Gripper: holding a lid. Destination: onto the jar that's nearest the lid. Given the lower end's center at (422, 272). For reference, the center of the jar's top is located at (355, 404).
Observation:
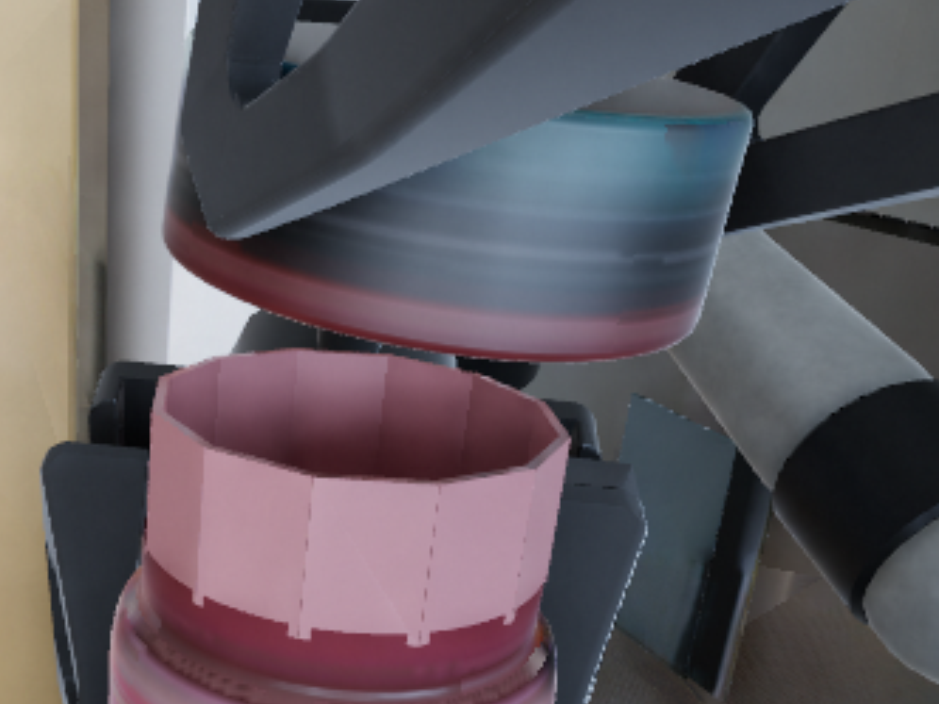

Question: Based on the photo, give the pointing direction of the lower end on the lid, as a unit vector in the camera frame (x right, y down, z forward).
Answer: [-0.13, 0.90, 0.41]
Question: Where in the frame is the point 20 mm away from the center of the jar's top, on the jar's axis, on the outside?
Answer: (371, 263)
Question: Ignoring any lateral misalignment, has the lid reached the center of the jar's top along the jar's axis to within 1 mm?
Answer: No
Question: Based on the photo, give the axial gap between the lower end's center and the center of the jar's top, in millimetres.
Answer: 22.1 mm
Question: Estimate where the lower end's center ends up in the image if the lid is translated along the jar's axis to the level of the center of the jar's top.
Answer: (400, 441)
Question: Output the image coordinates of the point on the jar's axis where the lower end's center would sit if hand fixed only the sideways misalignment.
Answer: (373, 247)
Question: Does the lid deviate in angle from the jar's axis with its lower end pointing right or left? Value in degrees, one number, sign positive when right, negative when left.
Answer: -4
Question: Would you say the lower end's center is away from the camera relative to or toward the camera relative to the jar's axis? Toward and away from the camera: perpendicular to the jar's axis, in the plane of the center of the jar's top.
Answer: Toward
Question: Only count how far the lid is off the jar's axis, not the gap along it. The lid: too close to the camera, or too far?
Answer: Too close
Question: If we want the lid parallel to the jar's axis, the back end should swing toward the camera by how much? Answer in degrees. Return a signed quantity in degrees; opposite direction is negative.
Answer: -4
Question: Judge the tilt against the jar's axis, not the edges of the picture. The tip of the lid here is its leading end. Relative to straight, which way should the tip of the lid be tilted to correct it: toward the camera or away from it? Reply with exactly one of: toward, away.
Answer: toward
